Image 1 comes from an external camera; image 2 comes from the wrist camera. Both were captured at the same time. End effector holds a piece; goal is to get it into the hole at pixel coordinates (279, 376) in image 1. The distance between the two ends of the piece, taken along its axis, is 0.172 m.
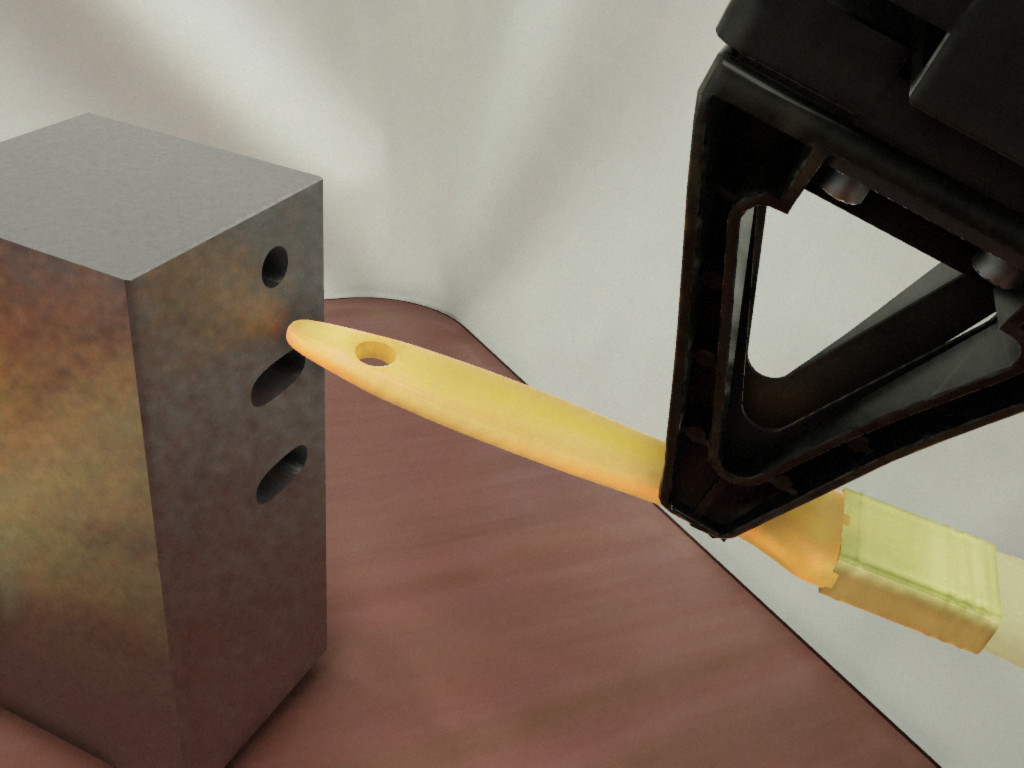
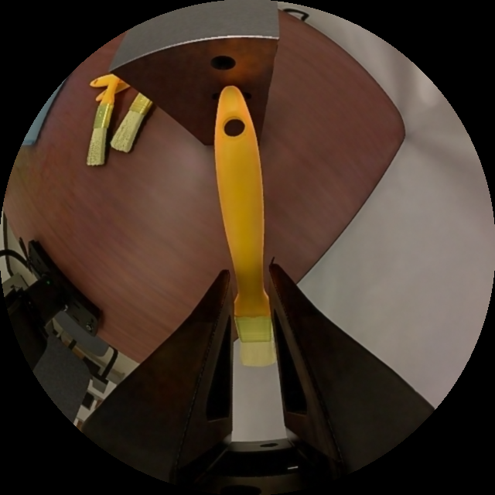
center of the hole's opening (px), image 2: (231, 96)
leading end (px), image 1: (288, 329)
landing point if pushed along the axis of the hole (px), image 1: (280, 326)
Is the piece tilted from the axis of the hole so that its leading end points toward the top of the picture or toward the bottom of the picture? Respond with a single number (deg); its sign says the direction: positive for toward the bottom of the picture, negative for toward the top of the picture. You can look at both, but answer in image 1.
-2
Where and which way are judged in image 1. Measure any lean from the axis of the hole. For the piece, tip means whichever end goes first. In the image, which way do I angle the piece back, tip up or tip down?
Tip down
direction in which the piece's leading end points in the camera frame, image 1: [-0.93, -0.35, 0.13]
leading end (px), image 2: (230, 86)
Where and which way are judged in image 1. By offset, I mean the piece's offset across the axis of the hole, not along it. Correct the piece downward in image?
Yes
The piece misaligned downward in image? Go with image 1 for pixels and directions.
No
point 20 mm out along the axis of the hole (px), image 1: (369, 409)
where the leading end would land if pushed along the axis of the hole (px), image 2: (230, 83)
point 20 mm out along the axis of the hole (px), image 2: (227, 136)
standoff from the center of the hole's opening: 1.8 mm
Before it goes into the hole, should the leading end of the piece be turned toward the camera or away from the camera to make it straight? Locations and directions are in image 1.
away
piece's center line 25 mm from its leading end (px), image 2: (236, 147)
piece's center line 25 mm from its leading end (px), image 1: (413, 377)
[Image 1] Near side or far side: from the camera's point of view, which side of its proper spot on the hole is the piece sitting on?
Near side
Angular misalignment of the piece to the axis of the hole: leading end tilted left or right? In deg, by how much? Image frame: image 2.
9° left
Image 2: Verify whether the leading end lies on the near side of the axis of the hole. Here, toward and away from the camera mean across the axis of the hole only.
yes
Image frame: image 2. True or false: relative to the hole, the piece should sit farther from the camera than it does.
True
